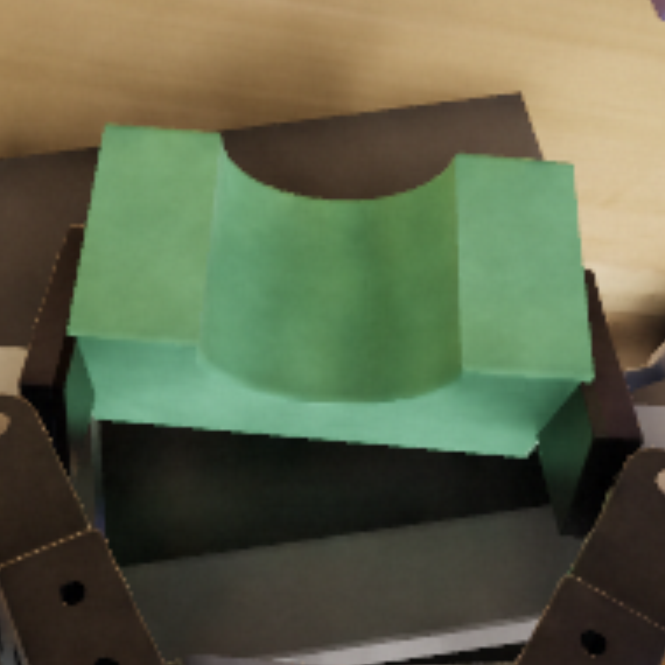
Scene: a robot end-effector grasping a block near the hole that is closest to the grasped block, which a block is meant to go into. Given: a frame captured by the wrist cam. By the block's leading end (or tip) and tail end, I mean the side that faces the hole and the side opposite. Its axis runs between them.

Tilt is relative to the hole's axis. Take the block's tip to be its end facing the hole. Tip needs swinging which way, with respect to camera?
Toward the camera.

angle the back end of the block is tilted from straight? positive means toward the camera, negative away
+2°

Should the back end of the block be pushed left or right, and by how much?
Left, 4°

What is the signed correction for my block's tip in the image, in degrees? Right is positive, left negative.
4°

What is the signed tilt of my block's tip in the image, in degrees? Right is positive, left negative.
-4°

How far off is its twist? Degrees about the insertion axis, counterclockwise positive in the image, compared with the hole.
-12

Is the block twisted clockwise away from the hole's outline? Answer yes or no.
Yes

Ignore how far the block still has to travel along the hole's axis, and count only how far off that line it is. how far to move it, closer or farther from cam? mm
closer, 12 mm

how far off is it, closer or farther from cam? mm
farther, 12 mm

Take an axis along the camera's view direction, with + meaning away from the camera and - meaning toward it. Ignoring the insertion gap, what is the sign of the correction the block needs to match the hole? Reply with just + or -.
-

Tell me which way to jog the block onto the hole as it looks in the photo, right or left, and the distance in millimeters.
Right, 1 millimeter

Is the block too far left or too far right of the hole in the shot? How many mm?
Left, 1 mm

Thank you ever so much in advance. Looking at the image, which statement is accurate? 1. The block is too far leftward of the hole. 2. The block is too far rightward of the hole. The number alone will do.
1
